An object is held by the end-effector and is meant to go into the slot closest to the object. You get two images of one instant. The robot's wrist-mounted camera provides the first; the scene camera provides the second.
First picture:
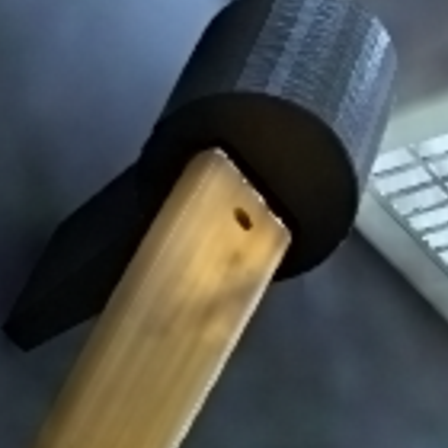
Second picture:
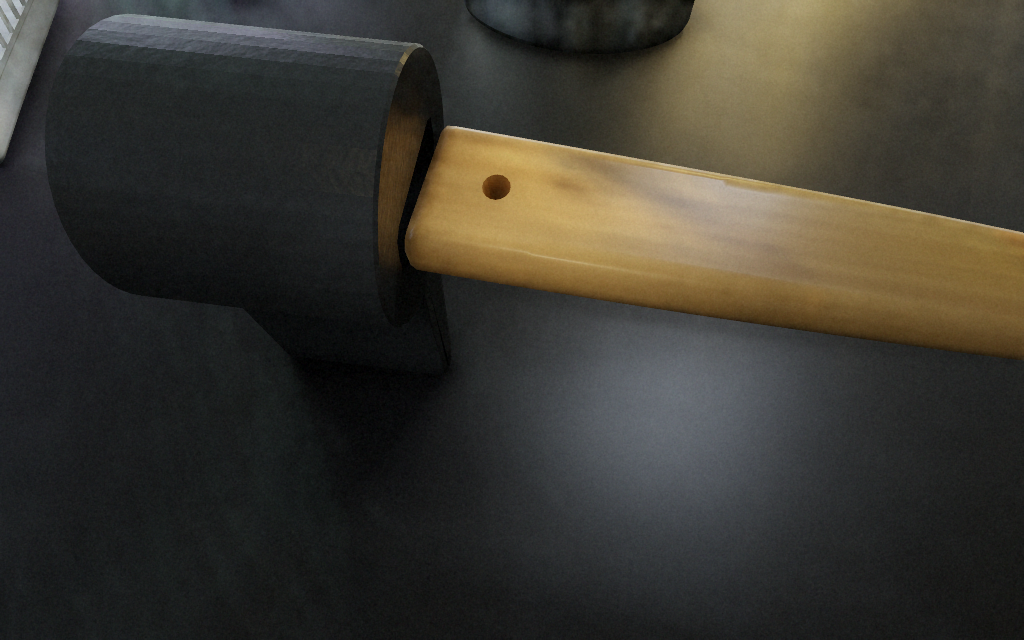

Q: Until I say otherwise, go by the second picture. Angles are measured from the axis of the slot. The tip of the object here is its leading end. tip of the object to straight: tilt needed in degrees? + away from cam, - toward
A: -5°
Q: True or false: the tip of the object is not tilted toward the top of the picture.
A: False
